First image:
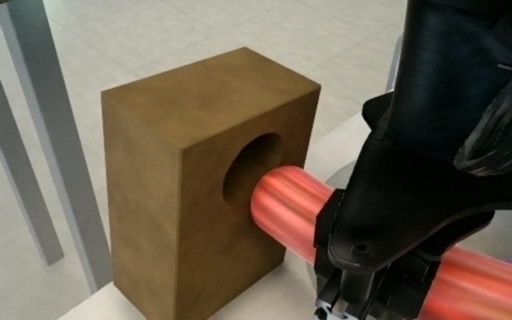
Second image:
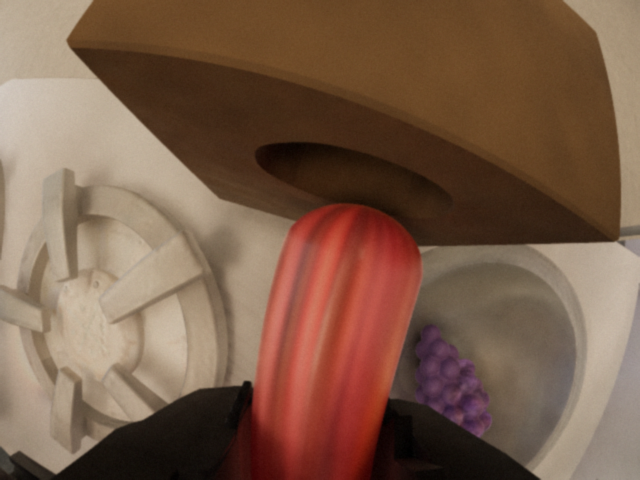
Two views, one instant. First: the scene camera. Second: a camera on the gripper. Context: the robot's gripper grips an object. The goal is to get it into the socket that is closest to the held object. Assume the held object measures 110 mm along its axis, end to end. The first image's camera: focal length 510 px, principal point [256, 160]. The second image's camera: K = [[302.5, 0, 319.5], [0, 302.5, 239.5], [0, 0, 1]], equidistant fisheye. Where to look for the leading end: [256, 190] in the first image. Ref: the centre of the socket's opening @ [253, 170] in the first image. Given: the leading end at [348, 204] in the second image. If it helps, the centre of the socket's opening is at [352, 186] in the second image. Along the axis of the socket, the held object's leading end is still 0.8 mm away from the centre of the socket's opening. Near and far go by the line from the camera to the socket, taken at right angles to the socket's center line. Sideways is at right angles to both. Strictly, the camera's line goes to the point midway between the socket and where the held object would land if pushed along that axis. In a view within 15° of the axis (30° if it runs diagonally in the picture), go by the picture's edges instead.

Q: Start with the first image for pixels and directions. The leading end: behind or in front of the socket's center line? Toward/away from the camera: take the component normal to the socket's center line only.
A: Behind
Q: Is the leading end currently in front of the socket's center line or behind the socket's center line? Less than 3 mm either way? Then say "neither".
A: Behind
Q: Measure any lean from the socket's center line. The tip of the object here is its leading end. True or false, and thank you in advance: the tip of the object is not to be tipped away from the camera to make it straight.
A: False
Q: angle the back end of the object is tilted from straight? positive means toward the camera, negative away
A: -9°
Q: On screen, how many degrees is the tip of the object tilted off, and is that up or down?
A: 10°, down
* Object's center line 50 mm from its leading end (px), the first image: [384, 248]
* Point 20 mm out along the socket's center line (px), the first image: [296, 198]
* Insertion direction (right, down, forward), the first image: [-0.72, -0.47, 0.51]
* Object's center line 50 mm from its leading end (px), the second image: [333, 447]
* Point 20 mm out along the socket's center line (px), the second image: [316, 314]
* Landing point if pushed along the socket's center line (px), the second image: [349, 200]
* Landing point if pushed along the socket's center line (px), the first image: [255, 189]
